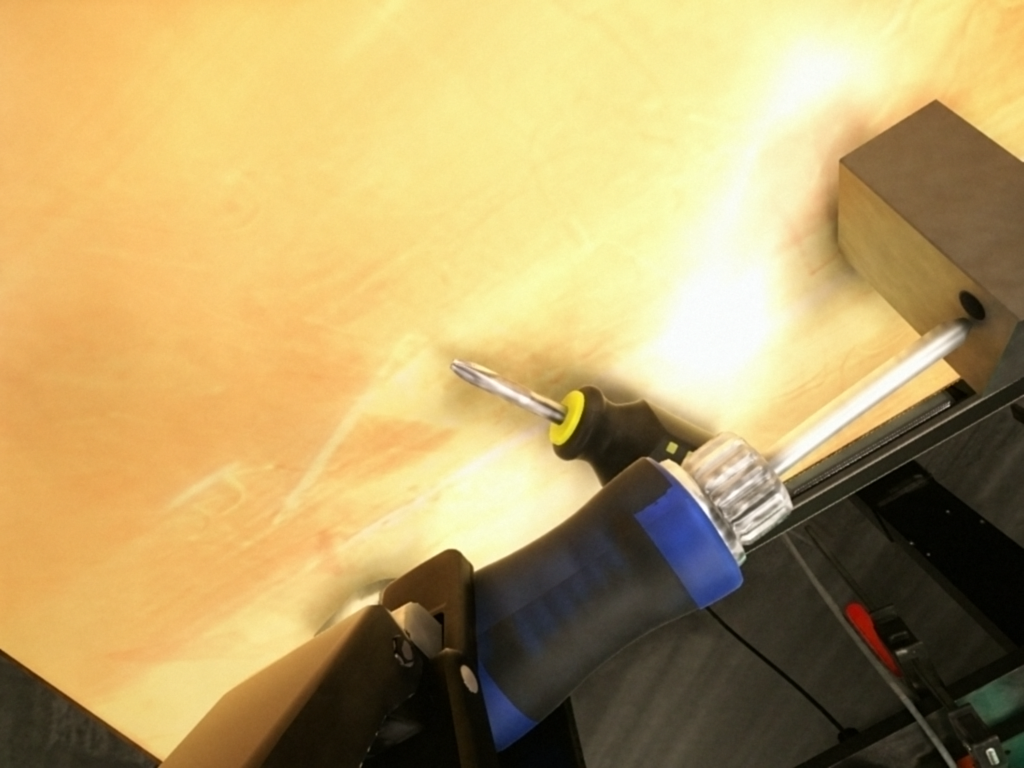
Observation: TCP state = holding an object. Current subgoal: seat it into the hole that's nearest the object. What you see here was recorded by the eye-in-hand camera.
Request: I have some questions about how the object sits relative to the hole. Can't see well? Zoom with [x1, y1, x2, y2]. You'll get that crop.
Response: [830, 240, 1020, 430]
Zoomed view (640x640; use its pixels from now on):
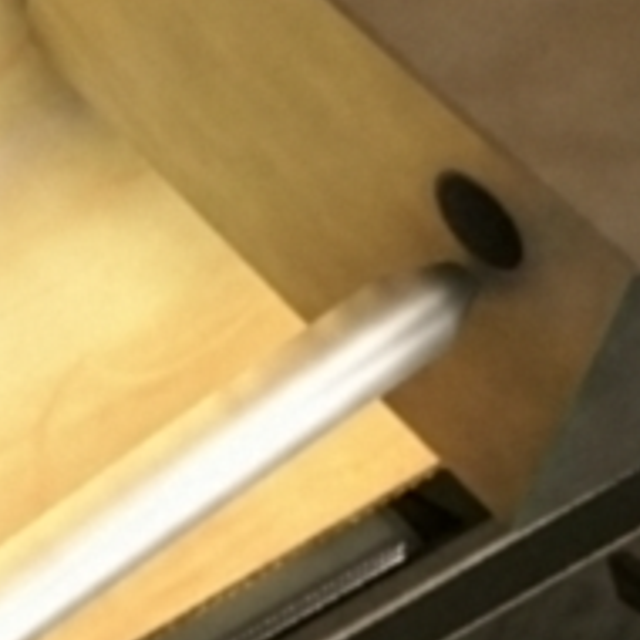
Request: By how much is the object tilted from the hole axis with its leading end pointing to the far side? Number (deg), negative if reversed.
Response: 7
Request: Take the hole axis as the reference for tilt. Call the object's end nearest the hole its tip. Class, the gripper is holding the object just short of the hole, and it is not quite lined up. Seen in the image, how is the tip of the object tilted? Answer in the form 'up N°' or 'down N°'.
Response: up 6°
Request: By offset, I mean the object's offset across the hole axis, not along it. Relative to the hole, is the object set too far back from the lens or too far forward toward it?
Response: Too far back from the lens, 6.4 mm.
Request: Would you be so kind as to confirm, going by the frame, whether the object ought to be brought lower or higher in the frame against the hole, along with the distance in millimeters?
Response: Higher, 2.5 mm
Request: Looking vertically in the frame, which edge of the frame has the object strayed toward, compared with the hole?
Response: The bottom edge
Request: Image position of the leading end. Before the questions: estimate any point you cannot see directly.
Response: [460, 279]
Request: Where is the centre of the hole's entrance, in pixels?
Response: [480, 223]
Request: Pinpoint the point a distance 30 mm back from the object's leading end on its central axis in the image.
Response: [97, 532]
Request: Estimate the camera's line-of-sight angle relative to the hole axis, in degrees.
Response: 66°
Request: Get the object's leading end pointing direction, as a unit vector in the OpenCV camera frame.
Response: [0.82, -0.58, -0.02]
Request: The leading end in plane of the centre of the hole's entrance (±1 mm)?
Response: yes
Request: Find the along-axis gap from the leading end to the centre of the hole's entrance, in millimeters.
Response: 0.4 mm
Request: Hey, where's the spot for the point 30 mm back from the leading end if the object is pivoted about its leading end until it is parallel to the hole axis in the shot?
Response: [54, 506]
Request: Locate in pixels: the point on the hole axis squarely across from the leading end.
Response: [475, 226]
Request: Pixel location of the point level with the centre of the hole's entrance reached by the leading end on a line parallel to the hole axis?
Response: [465, 276]
